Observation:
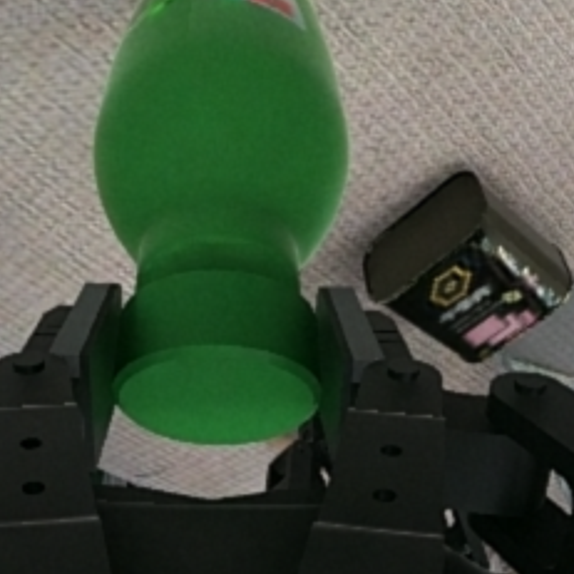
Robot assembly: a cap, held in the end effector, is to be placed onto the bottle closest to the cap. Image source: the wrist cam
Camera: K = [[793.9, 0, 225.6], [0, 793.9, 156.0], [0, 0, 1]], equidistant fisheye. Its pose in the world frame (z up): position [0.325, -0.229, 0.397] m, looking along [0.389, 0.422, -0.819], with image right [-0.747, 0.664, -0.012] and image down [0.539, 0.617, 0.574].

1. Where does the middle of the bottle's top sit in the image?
[217, 303]

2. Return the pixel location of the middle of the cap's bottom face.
[218, 329]

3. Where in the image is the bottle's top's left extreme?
[135, 301]

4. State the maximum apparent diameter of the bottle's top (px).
163 px

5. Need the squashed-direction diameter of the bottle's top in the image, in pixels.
113 px

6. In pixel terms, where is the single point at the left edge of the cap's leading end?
[119, 325]

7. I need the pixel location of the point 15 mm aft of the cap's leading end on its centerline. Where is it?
[216, 394]

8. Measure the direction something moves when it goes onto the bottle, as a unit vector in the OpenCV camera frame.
[0.01, -0.57, 0.82]

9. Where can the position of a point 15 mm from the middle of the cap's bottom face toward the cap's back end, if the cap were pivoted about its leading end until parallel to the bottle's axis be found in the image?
[217, 387]

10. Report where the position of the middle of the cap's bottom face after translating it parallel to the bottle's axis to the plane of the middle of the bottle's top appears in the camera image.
[218, 314]

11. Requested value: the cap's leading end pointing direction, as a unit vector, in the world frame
[-0.12, -0.12, -0.99]

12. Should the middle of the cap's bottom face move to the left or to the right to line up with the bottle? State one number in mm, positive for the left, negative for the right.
0.4

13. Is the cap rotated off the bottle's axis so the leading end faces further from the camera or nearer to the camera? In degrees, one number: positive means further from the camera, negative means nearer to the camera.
-9.8

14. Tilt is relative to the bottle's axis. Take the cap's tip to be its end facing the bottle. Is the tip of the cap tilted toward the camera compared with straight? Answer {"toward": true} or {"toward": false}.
{"toward": true}

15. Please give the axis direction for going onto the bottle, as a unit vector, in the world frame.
[0.00, 0.00, -1.00]

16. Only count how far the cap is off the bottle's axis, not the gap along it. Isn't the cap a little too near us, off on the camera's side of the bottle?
No

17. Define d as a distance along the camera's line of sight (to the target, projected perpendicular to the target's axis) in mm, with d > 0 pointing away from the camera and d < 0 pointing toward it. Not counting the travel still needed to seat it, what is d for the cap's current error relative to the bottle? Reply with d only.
3.2

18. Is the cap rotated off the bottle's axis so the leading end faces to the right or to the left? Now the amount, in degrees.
0.0 deg

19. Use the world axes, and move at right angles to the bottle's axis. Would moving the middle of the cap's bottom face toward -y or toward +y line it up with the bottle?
-y
